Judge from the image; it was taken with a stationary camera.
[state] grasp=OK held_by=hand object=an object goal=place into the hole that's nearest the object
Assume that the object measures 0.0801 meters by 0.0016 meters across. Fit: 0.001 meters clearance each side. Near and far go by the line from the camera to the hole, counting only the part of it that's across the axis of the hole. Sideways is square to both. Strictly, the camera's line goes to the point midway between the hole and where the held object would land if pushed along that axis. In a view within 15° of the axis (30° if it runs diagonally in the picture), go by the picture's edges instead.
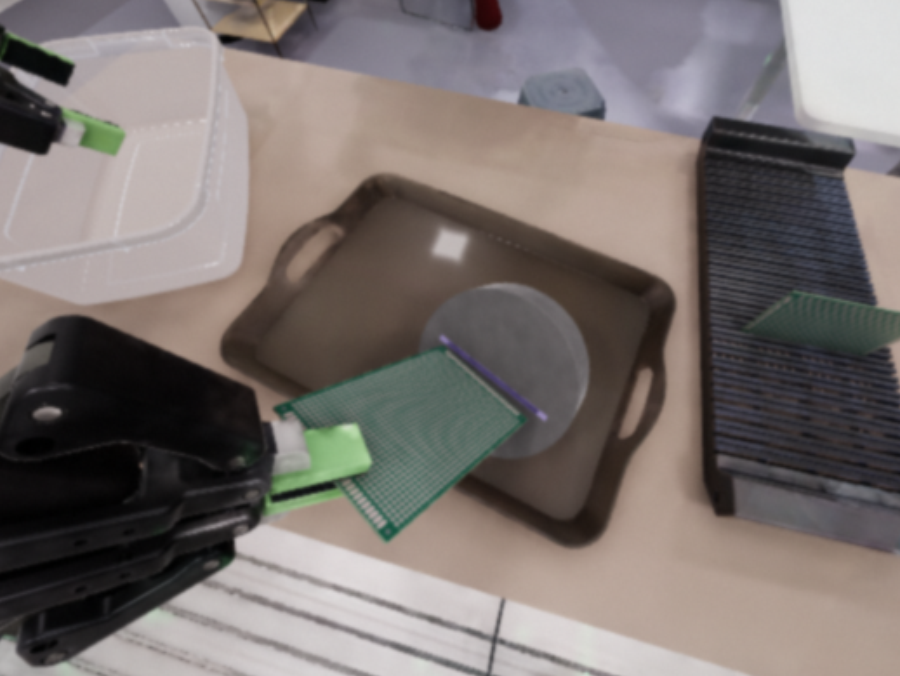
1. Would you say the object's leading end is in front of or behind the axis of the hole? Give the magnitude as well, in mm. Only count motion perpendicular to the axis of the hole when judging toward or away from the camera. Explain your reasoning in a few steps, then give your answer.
Leading end at (482, 381), hole at (491, 376)
Gap along the axis ≈ 12.1 mm
Pushed straight in, it lands at (490, 375)
Its miss has a component of 0.4 px away from the viewer
Scale that way ≈ 1.19 px/mm
Offset = 0.4 / 1.19 = 0.3 mm
=> Behind, 0.3 mm

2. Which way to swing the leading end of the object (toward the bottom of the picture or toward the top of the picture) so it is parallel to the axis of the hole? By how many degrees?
Up, 5°

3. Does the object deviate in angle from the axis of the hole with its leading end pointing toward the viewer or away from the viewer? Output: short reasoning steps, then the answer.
Leading end at (482, 381)
50 mm back along its center line: (434, 408)
If it were straight, that would be at (444, 411)
The difference has a component of 6.3 px away from the viewer
At about 1.38 px/mm, that's 6.3 / 1.38 = 4.6 mm
Its rear end leans asin(4.6 / 50) = 5° that way, so its leading end points toward the viewer
=> Toward
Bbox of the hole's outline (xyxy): [447, 340, 539, 414]
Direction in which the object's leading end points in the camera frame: [0.50, -0.16, 0.85]
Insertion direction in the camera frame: [0.38, -0.18, 0.91]
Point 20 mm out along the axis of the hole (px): (478, 386)
